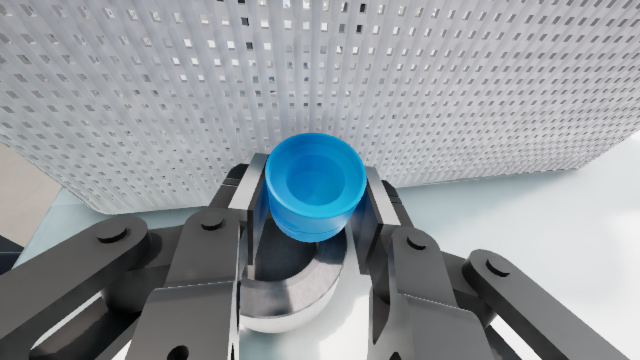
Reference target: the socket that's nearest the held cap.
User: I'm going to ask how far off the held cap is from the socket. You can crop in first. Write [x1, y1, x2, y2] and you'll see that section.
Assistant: [210, 60, 490, 340]
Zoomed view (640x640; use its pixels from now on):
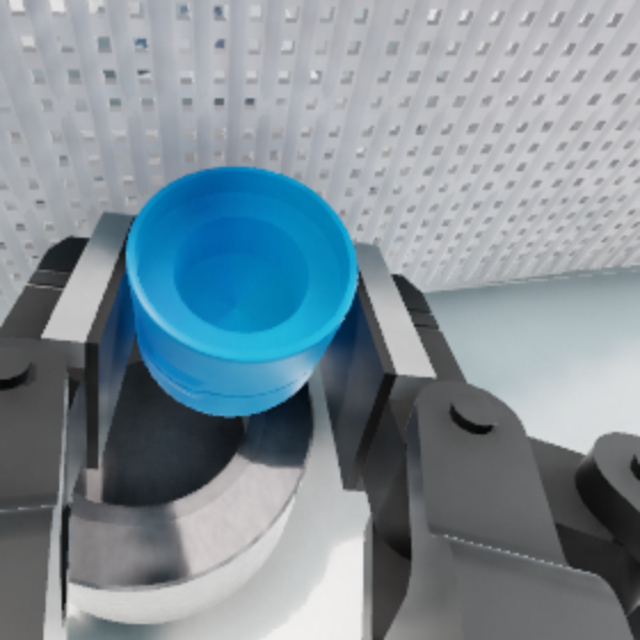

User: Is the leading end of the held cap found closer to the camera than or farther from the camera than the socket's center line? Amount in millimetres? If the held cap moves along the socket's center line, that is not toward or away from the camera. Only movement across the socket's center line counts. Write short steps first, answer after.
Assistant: Bottom at [231, 329], socket at [148, 402]
Gap along the axis ≈ 3.2 mm
Pushed straight in, it lands at [230, 339]
Its miss has a component of 59.1 px farther from the camera
Scale that way ≈ 4.96 px/mm
Offset = 59.1 / 4.96 = 11.9 mm
So: Farther, 11.9 mm

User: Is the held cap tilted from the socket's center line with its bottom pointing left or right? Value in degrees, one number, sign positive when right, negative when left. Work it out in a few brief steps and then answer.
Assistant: Bottom at [231, 329]
20 mm back along its center line: [242, 269]
If it were straight, that would be at [236, 256]
The difference has a component of 5.1 px right
At about 6.55 px/mm, that's 5.1 / 6.55 = 0.8 mm
Its top leans asin(0.8 / 20) = 2° that way, so its bottom points left
So: -2

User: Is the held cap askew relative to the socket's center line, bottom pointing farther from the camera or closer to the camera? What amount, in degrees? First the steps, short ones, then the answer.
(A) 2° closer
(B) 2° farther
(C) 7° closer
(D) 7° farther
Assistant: Bottom at [231, 329]
20 mm back along its center line: [242, 269]
If it were straight, that would be at [236, 256]
The difference has a component of 12.5 px closer to the camera
At about 5.01 px/mm, that's 12.5 / 5.01 = 2.5 mm
Its top leans asin(2.5 / 20) = 7° that way, so its bottom points farther from the camera
So: D

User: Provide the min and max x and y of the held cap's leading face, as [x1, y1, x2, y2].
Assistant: [138, 254, 319, 419]

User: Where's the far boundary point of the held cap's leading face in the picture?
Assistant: [226, 253]

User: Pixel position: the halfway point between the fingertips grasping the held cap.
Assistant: [234, 291]

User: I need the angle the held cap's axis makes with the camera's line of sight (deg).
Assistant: 27°

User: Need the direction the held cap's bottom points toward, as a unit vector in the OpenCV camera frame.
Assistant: [-0.12, 0.54, 0.84]

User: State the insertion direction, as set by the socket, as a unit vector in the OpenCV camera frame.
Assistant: [-0.07, 0.64, 0.77]

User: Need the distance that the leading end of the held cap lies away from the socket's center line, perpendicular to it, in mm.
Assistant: 18.9 mm
